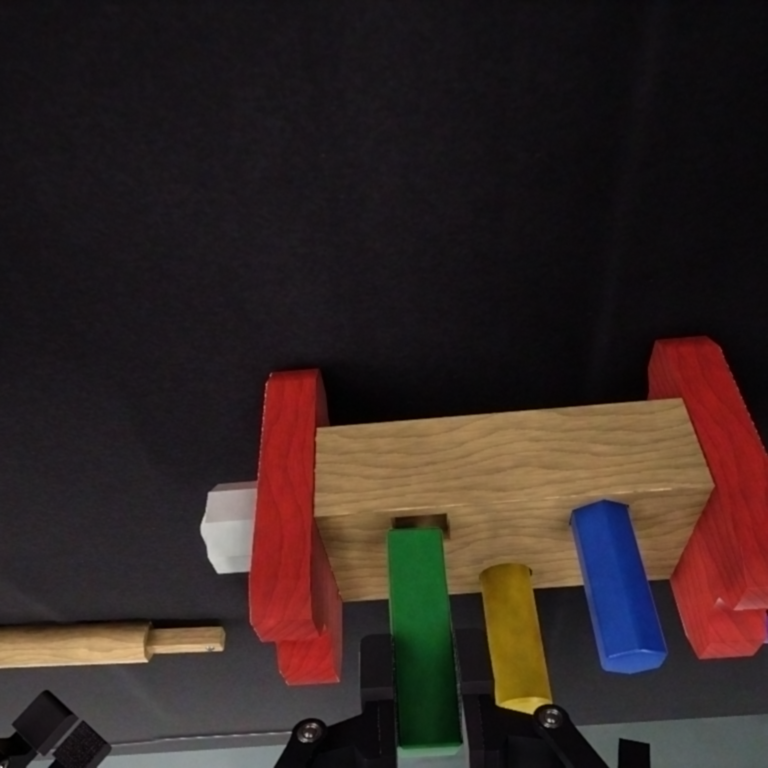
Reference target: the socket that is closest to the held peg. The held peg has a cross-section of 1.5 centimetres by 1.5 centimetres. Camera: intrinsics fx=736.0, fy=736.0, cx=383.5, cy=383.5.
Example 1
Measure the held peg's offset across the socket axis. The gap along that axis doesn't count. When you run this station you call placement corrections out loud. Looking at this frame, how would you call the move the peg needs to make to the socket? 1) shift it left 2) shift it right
2
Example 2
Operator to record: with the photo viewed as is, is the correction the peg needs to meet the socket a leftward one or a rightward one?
Rightward
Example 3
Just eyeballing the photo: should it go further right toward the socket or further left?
It should go further right.
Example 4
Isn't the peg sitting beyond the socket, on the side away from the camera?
No
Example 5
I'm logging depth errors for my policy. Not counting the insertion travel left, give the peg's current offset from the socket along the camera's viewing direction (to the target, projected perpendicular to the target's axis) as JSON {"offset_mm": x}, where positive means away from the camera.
{"offset_mm": -2.2}
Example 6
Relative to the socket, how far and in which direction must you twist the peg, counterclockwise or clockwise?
Twist it 5.4° counterclockwise.
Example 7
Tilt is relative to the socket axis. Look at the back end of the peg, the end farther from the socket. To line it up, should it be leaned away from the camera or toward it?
Toward it
